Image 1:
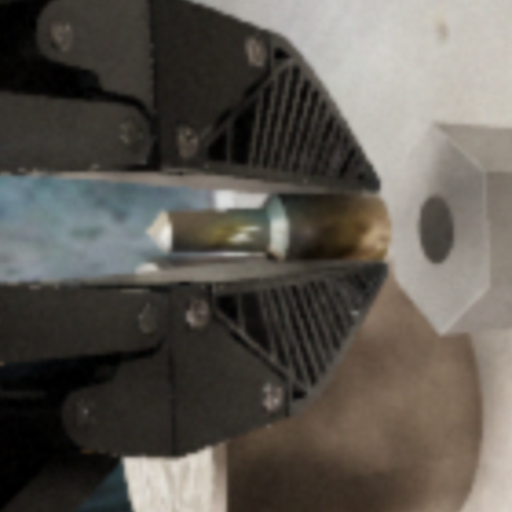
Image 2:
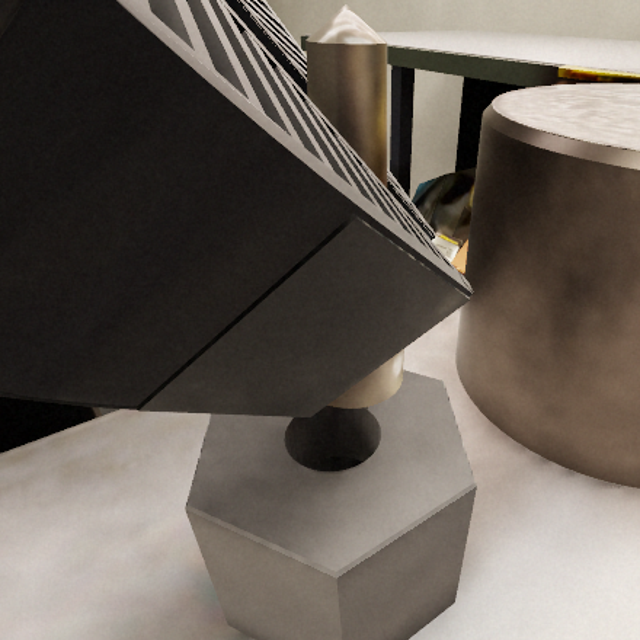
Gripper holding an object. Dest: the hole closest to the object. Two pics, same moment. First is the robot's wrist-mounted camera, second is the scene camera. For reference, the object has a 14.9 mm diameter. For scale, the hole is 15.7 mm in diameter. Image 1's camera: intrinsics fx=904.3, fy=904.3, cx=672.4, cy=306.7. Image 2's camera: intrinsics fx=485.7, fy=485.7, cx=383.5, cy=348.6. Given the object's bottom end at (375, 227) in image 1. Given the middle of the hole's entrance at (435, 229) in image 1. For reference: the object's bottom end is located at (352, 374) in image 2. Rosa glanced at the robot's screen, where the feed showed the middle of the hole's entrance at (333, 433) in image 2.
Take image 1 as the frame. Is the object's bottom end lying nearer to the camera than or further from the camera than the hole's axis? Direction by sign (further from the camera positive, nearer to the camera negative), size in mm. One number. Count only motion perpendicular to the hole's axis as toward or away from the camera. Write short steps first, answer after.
Image 1: leading end at (375, 227), hole at (435, 229)
Image 2: leading end at (352, 374), hole at (333, 433)
Let g be the gap along the axis, d the offset away from image 1's camera, and s the offset downward in image 1
s ≈ -0.6 mm
In image 1 it looks 12.7 mm out along the axis: 0.87 g + 0.49 d = 12.7
In image 2 it looks 3.4 mm across the axis (right is positive): 1.0 d + 0.03 s = 3.4
Solving: g = 12.7 mm, d = 3.4 mm
Answer: 3.4

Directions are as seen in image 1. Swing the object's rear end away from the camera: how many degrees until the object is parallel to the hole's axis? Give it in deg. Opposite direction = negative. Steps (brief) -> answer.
Leading end at (375, 227)
30 mm back along its center line: (230, 230)
If it were straight, that would be at (231, 229)
The difference has a component of 0.8 px further from the camera
At about 1.74 px/mm, that's 0.8 / 1.74 = 0.5 mm
Its rear end leans asin(0.5 / 30) = 1° that way, so its leading end points nearer to the camera
Answer: -1
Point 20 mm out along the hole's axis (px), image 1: (350, 230)
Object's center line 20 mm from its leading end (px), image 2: (350, 247)
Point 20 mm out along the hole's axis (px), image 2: (325, 332)
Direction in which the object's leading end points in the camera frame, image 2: [-0.02, 0.82, 0.57]
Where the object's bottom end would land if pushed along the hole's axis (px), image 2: (354, 435)
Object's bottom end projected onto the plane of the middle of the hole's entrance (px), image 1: (427, 227)
